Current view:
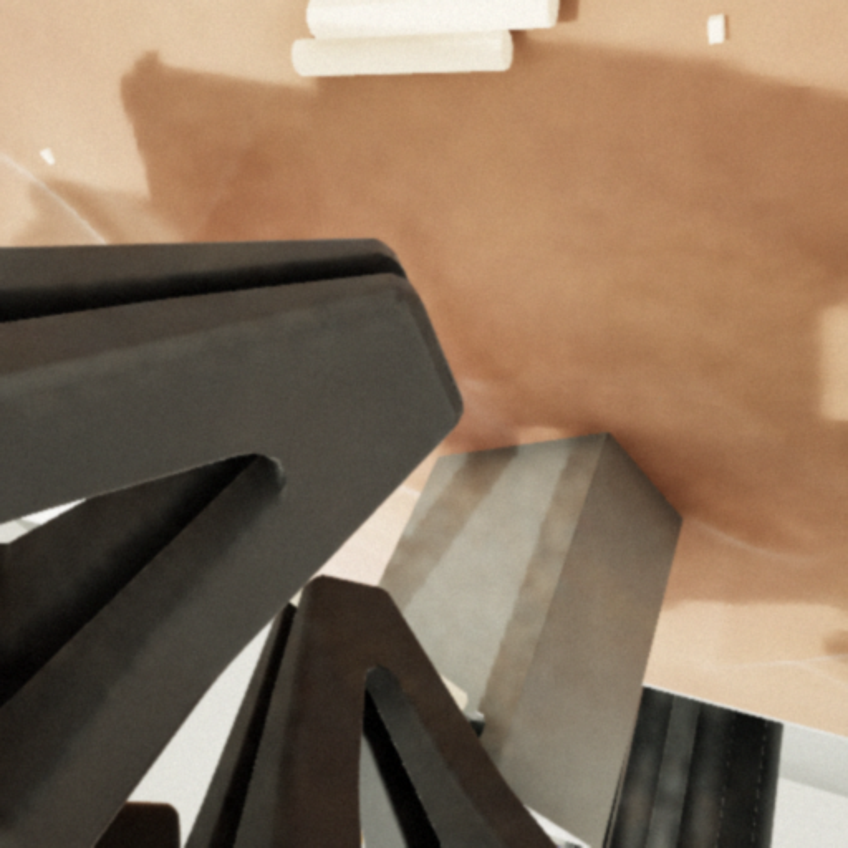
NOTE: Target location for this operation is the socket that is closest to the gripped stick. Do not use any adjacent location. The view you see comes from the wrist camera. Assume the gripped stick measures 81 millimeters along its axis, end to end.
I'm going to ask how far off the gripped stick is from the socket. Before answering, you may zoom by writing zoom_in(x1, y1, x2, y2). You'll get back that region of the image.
zoom_in(400, 620, 570, 790)
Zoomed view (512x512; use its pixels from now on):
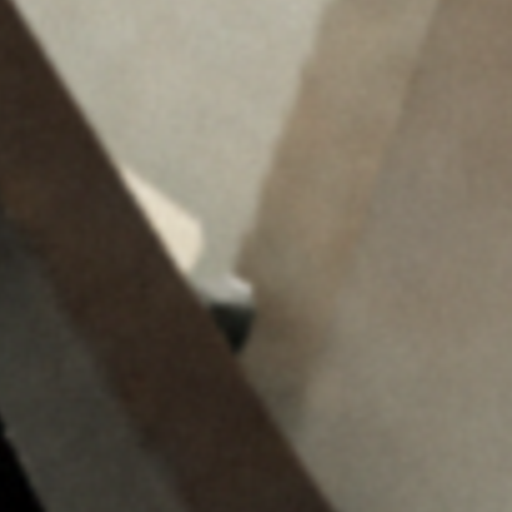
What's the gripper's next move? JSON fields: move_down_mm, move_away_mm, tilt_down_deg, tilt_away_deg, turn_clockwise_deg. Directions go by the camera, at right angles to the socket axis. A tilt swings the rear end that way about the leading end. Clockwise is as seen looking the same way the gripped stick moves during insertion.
{"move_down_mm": 2.1, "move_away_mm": 0.3, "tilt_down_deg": 1, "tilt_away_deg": -11, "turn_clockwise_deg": 0}
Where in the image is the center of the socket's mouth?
[205, 328]
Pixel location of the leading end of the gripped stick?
[172, 257]
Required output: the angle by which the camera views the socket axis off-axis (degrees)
45
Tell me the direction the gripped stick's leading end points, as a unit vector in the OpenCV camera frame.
[0.72, 0.63, 0.29]
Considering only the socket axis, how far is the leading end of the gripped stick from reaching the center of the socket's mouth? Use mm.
5 mm
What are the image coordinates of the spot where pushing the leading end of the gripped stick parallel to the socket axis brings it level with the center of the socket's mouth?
[228, 296]
